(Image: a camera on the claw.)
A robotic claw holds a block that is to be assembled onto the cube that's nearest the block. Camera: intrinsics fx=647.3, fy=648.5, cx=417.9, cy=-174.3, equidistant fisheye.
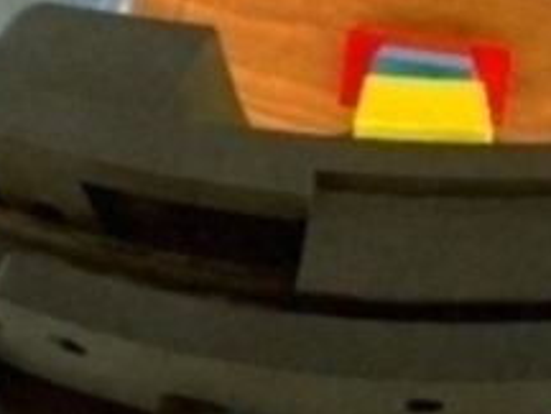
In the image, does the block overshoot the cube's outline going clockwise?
No.

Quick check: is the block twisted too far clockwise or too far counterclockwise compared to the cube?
counterclockwise

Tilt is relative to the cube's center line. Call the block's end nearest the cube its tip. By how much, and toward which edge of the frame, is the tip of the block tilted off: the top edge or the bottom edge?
12° toward the top edge

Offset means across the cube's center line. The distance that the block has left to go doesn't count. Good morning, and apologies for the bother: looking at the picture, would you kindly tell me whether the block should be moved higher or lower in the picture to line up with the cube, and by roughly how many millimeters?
Higher, by 1.8 mm
